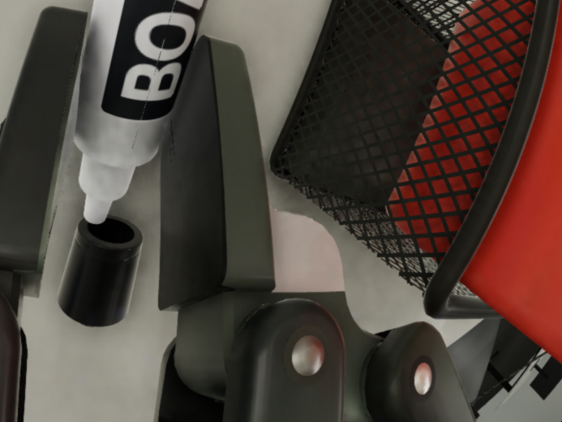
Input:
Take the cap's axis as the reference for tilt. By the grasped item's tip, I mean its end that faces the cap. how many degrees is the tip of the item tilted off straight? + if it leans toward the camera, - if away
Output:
-21.8°
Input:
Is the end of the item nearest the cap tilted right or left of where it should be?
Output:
left
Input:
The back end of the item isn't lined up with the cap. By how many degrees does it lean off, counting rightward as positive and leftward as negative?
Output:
+2.0°
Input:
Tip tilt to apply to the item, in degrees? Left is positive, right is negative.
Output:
-2.0°
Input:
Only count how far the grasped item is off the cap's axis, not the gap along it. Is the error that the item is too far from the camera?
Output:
Yes
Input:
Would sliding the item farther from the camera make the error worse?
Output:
Yes
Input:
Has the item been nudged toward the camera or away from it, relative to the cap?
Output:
Away from it
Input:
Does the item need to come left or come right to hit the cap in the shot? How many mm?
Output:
Right, 4.4 mm
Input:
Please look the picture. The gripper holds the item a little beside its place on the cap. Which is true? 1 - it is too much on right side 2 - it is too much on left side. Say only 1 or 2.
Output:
2
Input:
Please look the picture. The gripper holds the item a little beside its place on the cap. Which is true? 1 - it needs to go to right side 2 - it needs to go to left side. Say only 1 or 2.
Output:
1
